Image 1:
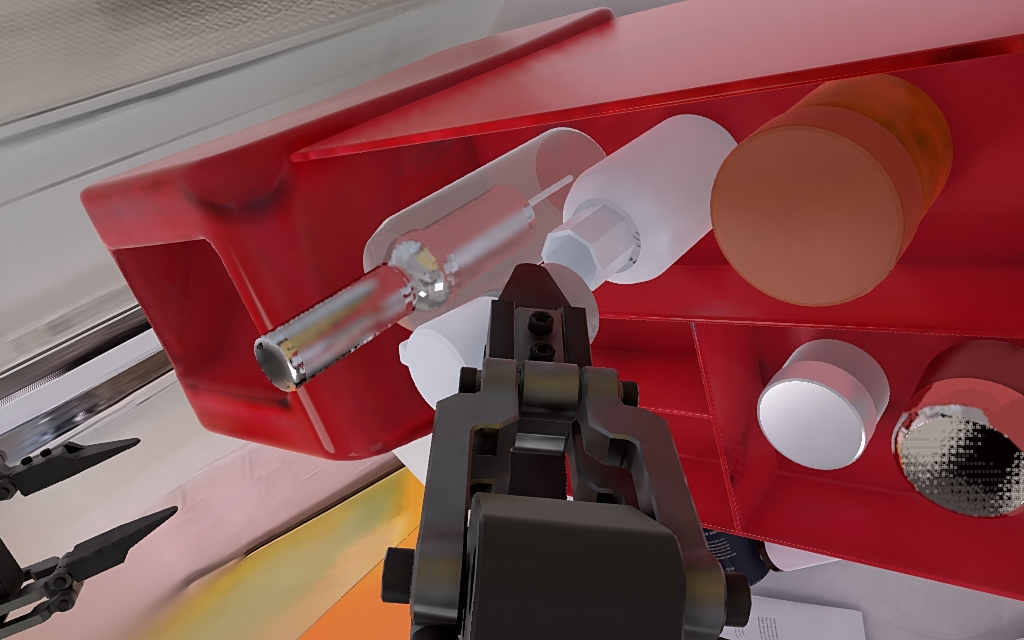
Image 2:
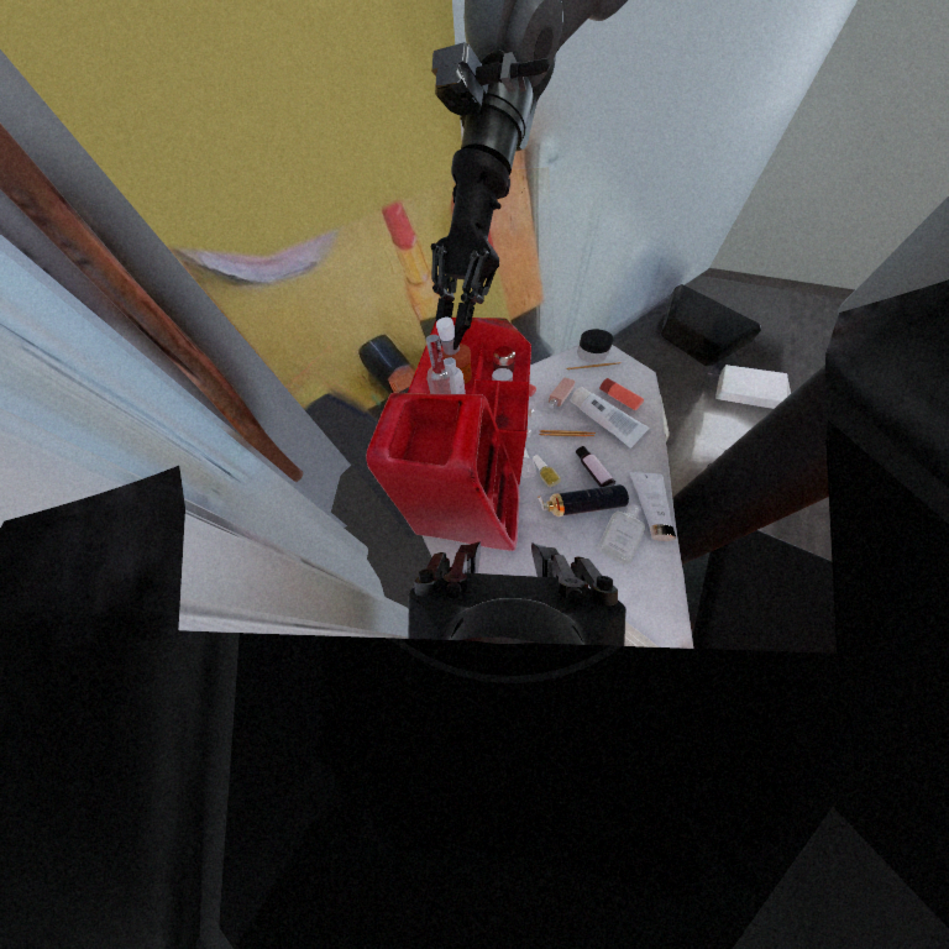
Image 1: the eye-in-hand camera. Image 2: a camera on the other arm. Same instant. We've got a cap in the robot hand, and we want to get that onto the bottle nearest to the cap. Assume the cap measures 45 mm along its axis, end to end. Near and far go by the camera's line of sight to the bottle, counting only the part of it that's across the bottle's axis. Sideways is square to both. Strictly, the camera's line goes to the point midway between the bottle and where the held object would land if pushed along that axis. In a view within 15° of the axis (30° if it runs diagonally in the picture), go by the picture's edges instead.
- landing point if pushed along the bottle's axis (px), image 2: [453, 359]
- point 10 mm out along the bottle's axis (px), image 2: [448, 355]
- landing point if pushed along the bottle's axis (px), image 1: [594, 280]
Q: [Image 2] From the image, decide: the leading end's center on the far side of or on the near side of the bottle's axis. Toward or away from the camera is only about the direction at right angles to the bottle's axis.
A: far side
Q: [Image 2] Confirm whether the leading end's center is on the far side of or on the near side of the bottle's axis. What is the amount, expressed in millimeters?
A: far side, 4.7 mm
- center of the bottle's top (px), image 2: [449, 361]
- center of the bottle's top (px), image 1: [570, 262]
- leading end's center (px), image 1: [563, 306]
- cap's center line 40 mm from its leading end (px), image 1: [452, 366]
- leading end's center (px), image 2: [452, 349]
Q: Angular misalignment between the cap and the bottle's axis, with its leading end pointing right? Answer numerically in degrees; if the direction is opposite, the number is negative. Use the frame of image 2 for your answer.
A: 7
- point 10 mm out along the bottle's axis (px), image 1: [550, 277]
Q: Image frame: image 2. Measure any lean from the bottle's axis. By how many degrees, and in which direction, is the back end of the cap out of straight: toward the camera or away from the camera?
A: 3°, toward the camera
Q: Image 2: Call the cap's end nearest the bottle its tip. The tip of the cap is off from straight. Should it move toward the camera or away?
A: toward
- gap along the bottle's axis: 15.6 mm
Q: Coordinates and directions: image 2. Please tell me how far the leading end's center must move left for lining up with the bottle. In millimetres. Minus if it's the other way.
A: 7.3
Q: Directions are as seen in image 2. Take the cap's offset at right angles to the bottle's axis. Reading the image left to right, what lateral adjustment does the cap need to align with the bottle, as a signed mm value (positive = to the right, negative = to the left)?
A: -7.3 mm
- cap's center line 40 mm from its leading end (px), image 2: [444, 325]
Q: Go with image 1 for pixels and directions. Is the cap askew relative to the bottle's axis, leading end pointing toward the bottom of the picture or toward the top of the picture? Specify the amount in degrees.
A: down, 8°
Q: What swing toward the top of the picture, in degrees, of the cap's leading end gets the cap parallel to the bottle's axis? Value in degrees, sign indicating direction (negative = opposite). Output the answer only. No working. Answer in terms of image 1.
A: 8
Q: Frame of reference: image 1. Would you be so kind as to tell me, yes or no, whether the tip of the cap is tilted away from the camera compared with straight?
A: No
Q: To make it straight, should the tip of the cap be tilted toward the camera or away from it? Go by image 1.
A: The tip should be tilted 2° away from the camera.
